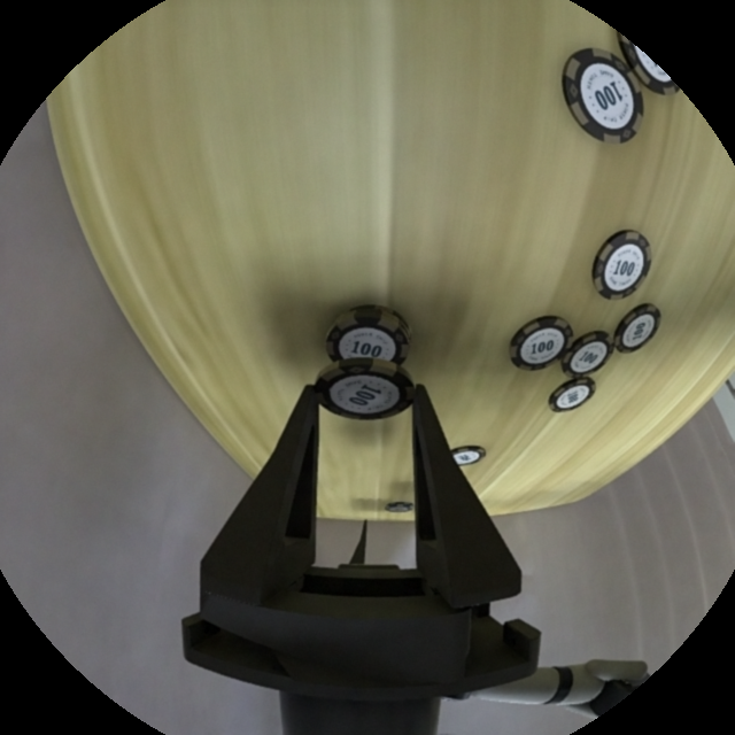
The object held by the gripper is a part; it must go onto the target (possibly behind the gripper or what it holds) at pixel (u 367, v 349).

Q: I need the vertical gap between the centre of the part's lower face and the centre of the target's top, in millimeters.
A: 28.6 mm

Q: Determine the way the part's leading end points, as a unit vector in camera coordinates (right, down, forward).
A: [0.02, -0.79, 0.62]

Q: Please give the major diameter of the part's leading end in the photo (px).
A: 101 px

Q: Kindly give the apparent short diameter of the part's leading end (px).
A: 57 px

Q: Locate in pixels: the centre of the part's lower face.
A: (364, 389)

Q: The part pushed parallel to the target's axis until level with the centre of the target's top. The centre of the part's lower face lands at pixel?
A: (367, 340)

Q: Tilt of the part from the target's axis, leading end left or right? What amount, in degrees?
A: left, 1 degree

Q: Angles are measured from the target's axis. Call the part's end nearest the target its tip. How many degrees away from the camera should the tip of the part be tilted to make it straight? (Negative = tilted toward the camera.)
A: 3°

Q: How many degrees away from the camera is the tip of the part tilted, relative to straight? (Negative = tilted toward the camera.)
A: -3°

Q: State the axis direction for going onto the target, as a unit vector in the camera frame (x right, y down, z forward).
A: [0.04, -0.75, 0.66]

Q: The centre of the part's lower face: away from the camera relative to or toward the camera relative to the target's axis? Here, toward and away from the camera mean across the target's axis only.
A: toward
